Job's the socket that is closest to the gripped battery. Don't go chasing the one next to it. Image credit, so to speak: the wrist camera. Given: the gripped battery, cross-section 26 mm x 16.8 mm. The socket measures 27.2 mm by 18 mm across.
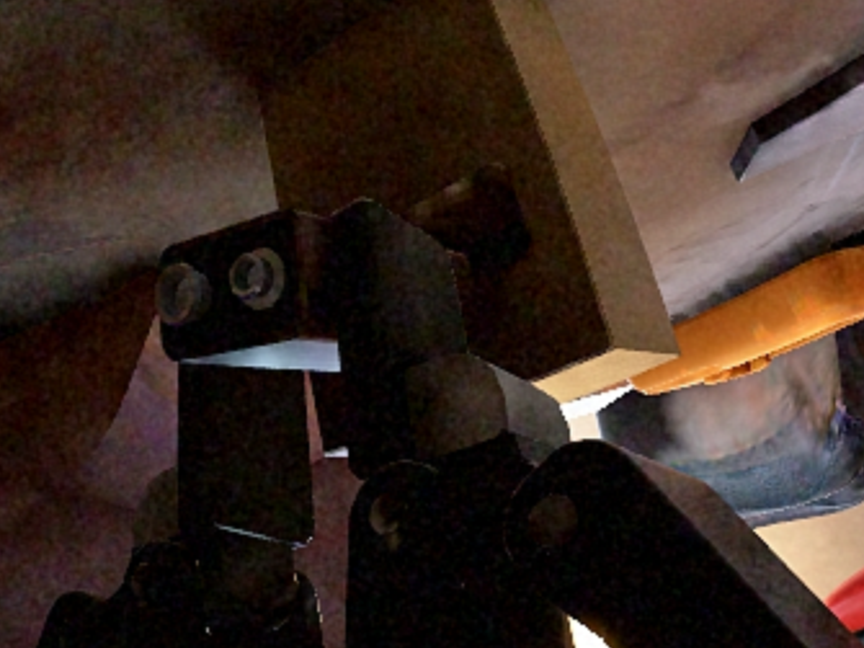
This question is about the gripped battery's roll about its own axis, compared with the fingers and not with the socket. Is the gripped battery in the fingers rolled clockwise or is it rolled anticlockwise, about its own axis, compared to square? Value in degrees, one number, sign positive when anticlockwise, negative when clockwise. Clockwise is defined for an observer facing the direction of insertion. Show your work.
Across its leading end, its midline runs from (404, 267) to (415, 363)
Square in the fingers, that would run from (396, 270) to (424, 360)
So it's rolled about 12° clockwise
Final answer: -12
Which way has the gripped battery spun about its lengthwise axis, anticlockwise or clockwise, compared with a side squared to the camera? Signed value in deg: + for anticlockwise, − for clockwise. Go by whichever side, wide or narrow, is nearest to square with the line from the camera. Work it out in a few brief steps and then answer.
Across its leading end, its midline runs from (404, 267) to (415, 363)
Square to the camera, that would run from (416, 266) to (402, 363)
So it's rolled about 17° anticlockwise
Final answer: 17
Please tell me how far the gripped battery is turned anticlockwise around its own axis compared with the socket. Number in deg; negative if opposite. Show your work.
Across its leading end, its midline runs from (404, 267) to (415, 363)
Matched to the socket, that would run from (397, 269) to (422, 361)
So it's rolled about 9° clockwise
Final answer: -9
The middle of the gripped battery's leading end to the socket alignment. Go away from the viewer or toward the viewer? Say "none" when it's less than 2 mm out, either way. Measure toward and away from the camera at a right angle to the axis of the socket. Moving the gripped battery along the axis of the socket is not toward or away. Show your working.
Leading end at (410, 314), socket at (452, 237)
Gap along the axis ≈ 2.3 mm
Pushed straight in, it lands at (417, 315)
Its miss has a component of 16.0 px away from the viewer
Scale that way ≈ 4.75 px/mm
Offset = 16.0 / 4.75 = 3.4 mm
Final answer: Toward
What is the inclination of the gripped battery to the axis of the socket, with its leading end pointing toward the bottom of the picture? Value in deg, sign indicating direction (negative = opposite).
-1
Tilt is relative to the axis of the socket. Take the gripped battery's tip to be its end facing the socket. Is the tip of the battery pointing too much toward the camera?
No
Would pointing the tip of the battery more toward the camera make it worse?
No
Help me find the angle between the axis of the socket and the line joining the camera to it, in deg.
35°
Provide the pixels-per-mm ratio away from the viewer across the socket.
4.8
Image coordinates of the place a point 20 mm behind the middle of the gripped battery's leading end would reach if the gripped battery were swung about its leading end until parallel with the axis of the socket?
(333, 301)
